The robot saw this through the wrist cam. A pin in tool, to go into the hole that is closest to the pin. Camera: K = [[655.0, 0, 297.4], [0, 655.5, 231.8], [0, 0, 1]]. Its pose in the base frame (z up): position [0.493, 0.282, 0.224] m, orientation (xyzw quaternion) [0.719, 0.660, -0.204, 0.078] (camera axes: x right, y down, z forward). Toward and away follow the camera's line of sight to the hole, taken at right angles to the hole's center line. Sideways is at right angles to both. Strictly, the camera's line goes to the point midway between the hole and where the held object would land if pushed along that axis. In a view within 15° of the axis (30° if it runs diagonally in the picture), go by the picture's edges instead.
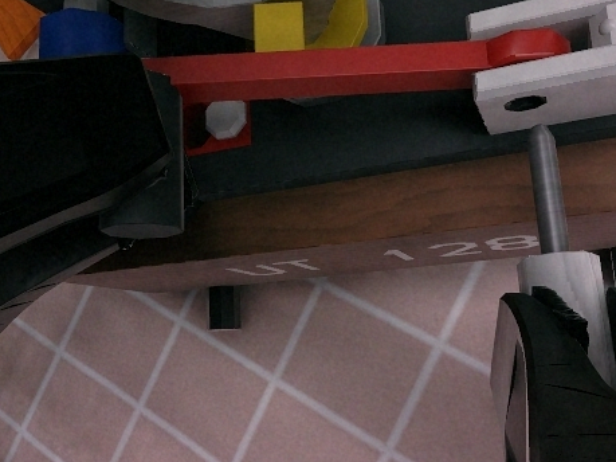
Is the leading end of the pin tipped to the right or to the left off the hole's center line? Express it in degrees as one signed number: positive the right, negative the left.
-1
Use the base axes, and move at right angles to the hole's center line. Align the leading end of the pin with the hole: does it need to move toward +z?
no
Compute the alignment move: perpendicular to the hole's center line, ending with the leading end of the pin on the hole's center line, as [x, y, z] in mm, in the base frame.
[0.0, -2.0, -2.7]
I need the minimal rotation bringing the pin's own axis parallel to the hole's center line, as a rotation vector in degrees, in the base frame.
[0, 4, -1]
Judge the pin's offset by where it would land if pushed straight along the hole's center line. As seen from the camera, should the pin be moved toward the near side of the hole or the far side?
far
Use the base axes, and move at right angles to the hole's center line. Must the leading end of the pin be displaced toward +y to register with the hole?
no
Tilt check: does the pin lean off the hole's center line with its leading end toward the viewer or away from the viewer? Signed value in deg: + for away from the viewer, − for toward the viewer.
4
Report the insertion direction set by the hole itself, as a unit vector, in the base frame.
[-1.00, 0.00, 0.00]
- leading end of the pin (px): [538, 126]
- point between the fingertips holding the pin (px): [558, 331]
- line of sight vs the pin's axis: 68 deg
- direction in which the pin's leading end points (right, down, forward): [-0.03, -0.97, 0.26]
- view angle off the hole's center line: 70 deg
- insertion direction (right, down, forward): [-0.05, -0.98, 0.19]
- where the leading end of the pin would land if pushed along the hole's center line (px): [534, 96]
